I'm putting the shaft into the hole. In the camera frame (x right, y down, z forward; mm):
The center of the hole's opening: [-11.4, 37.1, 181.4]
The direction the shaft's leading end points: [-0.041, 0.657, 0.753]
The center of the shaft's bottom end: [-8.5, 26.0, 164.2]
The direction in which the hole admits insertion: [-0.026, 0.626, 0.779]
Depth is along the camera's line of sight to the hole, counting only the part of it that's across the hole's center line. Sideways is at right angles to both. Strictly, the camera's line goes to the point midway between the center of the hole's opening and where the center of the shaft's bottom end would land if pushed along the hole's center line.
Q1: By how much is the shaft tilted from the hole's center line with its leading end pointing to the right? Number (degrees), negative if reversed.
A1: -1
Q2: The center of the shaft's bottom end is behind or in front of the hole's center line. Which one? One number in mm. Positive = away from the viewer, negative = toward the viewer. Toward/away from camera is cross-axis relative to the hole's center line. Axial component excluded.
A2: -2
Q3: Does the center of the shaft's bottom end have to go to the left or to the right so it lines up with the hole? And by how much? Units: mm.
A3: left, 2 mm
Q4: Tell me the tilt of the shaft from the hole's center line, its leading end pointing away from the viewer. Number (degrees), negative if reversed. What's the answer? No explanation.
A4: -2
